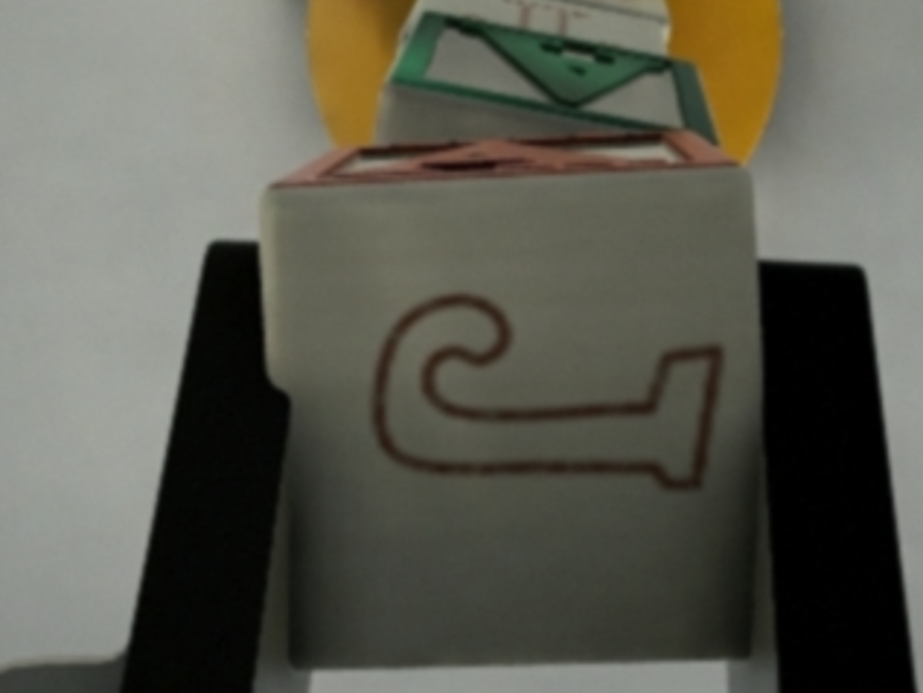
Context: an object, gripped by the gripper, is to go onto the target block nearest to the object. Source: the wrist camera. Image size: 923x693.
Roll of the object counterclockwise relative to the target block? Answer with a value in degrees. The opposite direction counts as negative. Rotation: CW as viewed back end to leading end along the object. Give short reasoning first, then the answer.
Across its leading end, its midline runs from (335, 331) to (708, 315)
Matched to the target block, that would run from (338, 285) to (704, 361)
So it's rolled about 14° counterclockwise
Answer: 14

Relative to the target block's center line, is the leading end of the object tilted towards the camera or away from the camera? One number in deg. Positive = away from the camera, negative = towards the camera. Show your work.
If it were straight, the object would be seen about 25° from end-on
It's seen about 12° from end-on
Its back end leans 25 - 12 = 13° towards the camera, so its leading end points away from the camera
Answer: 13

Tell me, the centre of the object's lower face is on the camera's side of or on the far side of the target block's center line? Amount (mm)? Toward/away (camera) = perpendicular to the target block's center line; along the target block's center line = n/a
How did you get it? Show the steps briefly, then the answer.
Leading end at (520, 323), target block at (520, 275)
Gap along the axis ≈ 10.5 mm
Pushed straight on, it lands at (525, 273)
Its miss has a component of 2.8 px towards the camera
Scale that way ≈ 10.53 px/mm
Offset = 2.8 / 10.53 = 0.3 mm
Answer: Camera's side, 0.3 mm

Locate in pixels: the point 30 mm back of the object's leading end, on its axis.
(514, 424)

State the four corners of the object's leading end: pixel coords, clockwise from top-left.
(325, 146), (698, 128), (717, 501), (346, 513)

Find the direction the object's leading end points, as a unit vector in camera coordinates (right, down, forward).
[0.06, -0.04, 1.00]

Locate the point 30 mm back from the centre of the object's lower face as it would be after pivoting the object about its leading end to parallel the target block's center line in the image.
(499, 530)
